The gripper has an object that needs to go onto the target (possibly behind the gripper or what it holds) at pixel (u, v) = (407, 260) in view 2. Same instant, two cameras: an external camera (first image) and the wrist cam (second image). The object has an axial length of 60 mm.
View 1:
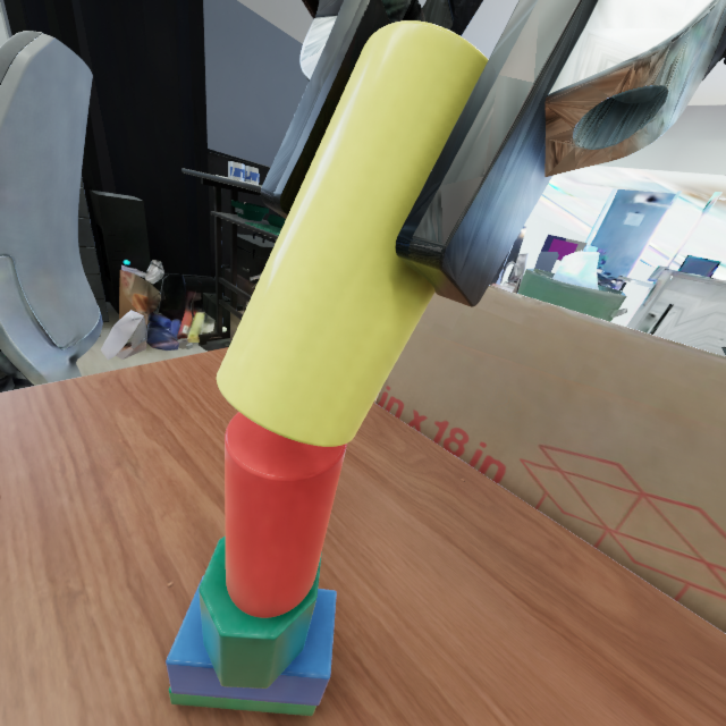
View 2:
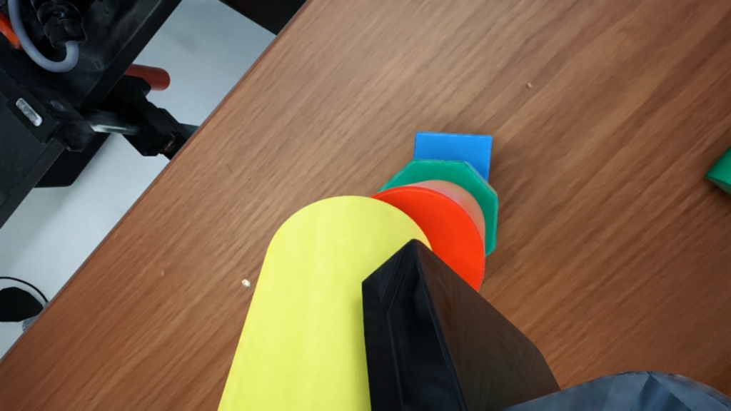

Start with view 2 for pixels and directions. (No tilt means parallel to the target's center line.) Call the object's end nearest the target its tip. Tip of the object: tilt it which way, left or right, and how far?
14° to the right
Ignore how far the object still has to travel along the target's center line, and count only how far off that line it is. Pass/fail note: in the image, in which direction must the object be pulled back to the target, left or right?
Right
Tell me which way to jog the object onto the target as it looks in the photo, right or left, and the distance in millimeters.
Right, 8 millimeters
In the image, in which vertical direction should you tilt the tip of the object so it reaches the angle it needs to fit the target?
Down
